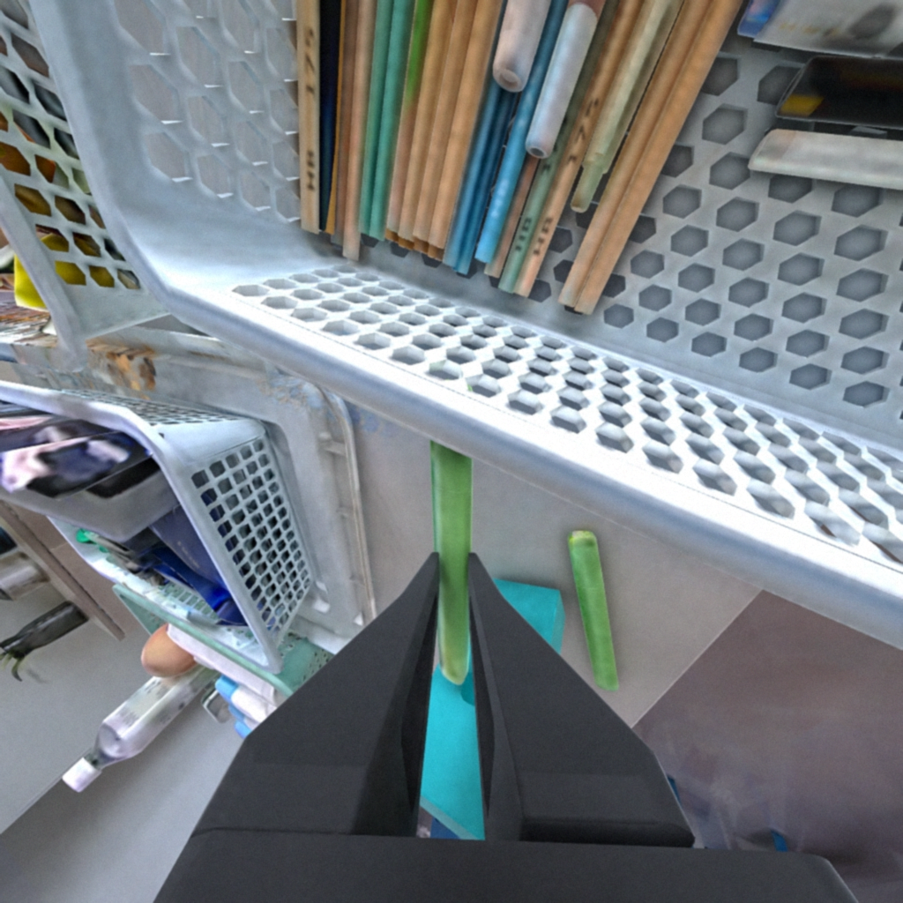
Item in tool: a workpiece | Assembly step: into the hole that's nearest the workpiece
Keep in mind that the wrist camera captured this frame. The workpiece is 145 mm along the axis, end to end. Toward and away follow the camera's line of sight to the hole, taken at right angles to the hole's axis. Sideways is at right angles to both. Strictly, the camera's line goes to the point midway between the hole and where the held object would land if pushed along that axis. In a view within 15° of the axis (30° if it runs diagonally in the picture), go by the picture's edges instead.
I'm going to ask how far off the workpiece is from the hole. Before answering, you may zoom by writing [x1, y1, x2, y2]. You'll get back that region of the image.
[360, 570, 550, 760]
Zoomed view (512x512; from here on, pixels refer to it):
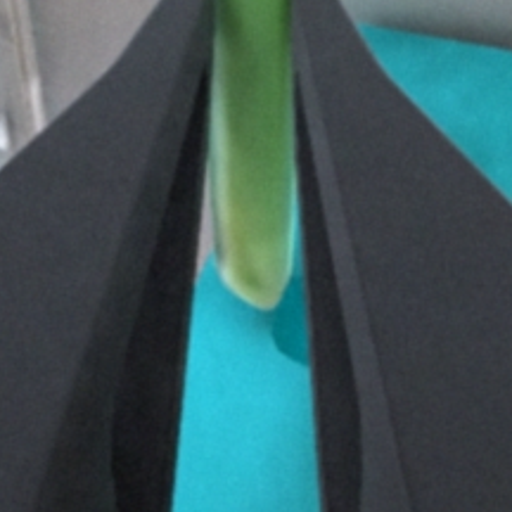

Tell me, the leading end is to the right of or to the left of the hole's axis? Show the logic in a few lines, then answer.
Leading end at [253, 279], hole at [320, 322]
Gap along the axis ≈ 17.9 mm
Pushed straight in, it lands at [280, 336]
Its miss has a component of 43.7 px to the left
Scale that way ≈ 5.44 px/mm
Offset = 43.7 / 5.44 = 8.0 mm
Answer: Left

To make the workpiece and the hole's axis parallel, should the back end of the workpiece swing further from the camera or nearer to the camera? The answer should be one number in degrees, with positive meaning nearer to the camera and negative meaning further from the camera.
-7

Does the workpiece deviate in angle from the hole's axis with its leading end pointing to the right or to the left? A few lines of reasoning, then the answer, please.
Leading end at [253, 279]
50 mm back along its center line: [250, 80]
If it were straight, that would be at [163, 91]
The difference has a component of 84.0 px to the right
At about 6.28 px/mm, that's 84.0 / 6.28 = 13.4 mm
Its back end leans asin(13.4 / 50) = 16° that way, so its leading end points to the left
Answer: Left
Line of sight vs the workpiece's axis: 31°
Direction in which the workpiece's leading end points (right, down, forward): [0.01, 0.94, 0.34]
